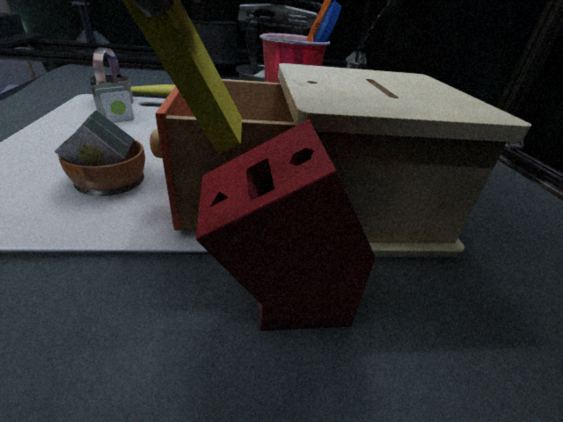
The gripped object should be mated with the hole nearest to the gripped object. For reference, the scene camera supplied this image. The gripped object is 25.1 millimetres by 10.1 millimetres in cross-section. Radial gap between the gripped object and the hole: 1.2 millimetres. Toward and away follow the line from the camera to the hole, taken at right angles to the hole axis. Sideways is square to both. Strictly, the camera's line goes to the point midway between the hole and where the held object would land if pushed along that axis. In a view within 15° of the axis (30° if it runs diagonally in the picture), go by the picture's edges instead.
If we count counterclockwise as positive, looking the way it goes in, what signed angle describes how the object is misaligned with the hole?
-4°
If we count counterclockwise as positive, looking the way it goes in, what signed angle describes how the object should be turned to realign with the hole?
4°
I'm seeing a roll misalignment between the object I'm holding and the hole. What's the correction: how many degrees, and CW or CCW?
4° CCW
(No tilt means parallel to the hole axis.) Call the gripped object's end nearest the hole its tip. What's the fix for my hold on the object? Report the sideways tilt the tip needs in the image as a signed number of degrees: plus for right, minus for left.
4°
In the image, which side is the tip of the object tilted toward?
Left
